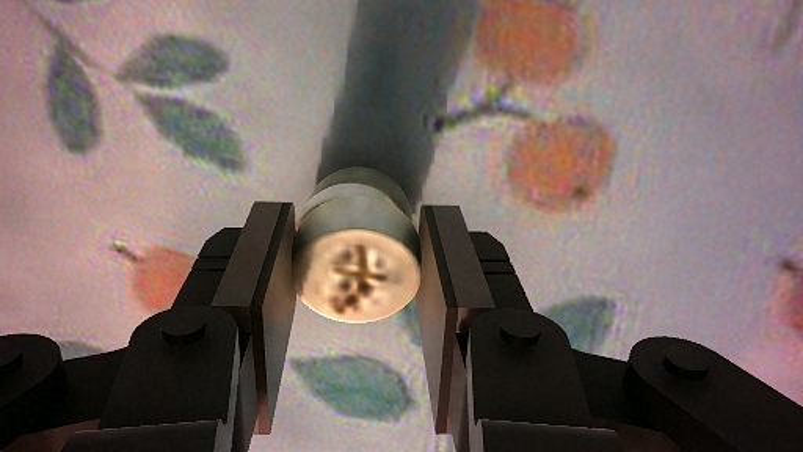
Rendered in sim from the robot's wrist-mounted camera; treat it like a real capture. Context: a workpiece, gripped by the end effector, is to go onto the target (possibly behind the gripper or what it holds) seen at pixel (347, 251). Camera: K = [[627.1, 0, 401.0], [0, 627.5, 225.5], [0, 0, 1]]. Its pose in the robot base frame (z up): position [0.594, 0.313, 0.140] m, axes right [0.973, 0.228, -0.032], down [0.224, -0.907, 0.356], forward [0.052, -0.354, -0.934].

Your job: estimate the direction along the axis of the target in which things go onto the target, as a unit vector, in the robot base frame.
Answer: [0.00, 0.00, -1.00]

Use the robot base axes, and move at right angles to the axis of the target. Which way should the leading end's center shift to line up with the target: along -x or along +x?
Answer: -x

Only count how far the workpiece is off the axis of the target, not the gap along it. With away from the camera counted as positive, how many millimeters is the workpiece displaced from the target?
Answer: -5.2 mm

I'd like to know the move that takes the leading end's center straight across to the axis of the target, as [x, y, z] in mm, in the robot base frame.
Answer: [-1.6, -5.1, 0.0]

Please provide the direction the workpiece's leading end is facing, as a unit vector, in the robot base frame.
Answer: [-0.15, 0.25, -0.96]

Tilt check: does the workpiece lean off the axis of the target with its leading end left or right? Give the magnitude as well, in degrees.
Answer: Left, 9°

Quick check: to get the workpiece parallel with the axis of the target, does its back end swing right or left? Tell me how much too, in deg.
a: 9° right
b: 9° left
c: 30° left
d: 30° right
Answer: b

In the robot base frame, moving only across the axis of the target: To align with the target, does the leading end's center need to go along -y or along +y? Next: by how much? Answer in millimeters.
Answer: -y, 5.1 mm

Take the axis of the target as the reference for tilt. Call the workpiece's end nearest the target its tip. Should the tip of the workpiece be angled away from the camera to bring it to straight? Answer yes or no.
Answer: yes

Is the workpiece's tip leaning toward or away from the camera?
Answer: It's leaning toward the camera.

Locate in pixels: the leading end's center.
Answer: (357, 244)

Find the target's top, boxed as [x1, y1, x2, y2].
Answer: [291, 197, 405, 302]

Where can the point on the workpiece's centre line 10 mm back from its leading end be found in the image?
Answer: (356, 278)

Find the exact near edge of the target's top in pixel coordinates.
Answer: (361, 198)

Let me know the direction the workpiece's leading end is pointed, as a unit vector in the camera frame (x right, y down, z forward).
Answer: [-0.05, -0.60, 0.80]

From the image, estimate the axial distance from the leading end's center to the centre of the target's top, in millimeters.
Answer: 7.1 mm

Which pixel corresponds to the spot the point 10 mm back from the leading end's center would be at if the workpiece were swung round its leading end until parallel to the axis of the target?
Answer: (351, 265)

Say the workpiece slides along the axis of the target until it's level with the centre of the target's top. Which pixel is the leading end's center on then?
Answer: (360, 230)
